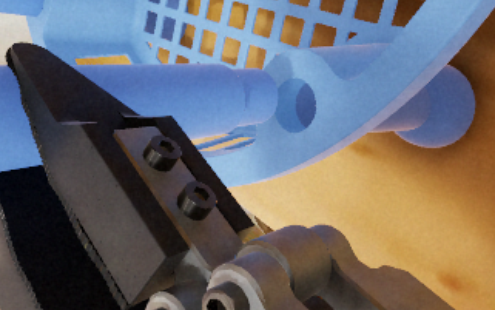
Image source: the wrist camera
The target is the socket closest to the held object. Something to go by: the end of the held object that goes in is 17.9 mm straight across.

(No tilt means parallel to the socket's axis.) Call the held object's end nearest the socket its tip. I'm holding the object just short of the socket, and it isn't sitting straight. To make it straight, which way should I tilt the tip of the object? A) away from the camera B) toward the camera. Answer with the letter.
B
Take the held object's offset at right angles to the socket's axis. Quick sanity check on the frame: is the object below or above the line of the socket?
Above
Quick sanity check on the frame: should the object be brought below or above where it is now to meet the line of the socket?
Below
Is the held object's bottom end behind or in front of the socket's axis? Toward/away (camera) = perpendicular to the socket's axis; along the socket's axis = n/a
behind
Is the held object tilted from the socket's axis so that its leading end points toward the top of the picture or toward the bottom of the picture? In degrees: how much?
4° up
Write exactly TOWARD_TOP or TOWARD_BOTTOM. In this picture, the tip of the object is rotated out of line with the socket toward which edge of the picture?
TOWARD_TOP
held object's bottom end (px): [257, 95]
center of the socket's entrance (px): [294, 105]
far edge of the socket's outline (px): [273, 105]
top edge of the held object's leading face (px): [256, 68]
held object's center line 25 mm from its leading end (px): [206, 100]
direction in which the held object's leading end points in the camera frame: [0.62, -0.07, 0.78]
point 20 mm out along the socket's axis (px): [253, 105]
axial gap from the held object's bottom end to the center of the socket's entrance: 16 mm
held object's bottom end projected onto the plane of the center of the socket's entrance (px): [289, 96]
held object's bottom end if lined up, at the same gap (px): [261, 105]
